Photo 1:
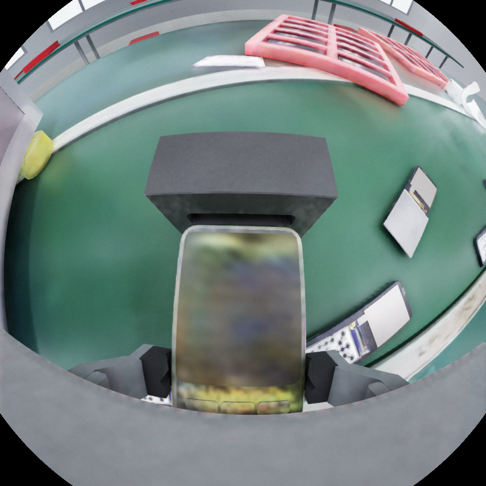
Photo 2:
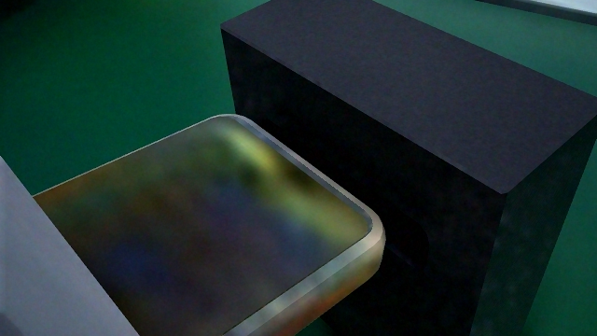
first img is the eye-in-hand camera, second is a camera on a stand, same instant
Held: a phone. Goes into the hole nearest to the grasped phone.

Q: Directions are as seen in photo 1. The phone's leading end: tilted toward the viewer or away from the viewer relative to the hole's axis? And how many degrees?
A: 6 degrees away
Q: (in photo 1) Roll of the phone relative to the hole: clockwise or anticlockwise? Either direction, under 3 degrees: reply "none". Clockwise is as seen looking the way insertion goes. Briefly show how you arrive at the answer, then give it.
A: Across its leading end, its midline runs from [190, 228] to [292, 230]
Matched to the hole, that would run from [191, 228] to [292, 230]
So it's rolled about 2° clockwise
Answer: none
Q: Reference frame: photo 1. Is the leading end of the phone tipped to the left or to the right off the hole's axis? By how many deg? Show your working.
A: Leading end at [241, 229]
50 mm back along its center line: [238, 337]
If it were straight, that would be at [238, 336]
The difference has a component of 0.3 px to the right
At about 2.3 px/mm, that's 0.3 / 2.3 = 0.1 mm
Its rear end leans asin(0.1 / 50) = 0° that way
Answer: 0 degrees
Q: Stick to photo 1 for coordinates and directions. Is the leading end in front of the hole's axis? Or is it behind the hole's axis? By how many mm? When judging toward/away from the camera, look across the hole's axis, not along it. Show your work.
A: Photo 1: leading end at [241, 229], hole at [240, 219]
Photo 2: leading end at [307, 176], hole at [335, 188]
Let g be the gap along the axis, d the offset away from photo 1's camera, and s the offset to the right in photo 1
s ≈ 0.5 mm
In photo 1 it looks 4.7 mm out along the axis: 0.93 g + 0.37 d = 4.7
In photo 2 it looks -6.0 mm across the axis (down is positive): 0.56 d + 0.83 s = -6.0
Solving: g = 9.6 mm, d = -11.5 mm
Answer: 11.5 mm in front
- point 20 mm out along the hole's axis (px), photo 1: [239, 255]
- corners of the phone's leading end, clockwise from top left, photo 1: [188, 222], [294, 225], [289, 235], [193, 232]
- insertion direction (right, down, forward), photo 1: [0.02, -0.97, 0.26]
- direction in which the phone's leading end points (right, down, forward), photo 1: [0.02, -0.93, 0.36]
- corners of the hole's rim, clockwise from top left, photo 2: [260, 113], [431, 232], [424, 276], [266, 156]
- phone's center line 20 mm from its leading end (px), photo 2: [239, 215]
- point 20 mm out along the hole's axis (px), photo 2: [275, 231]
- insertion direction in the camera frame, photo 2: [0.75, -0.49, 0.45]
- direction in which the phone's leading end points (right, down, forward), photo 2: [0.75, -0.41, 0.52]
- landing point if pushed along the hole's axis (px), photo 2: [337, 157]
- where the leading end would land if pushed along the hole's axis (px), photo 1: [242, 211]
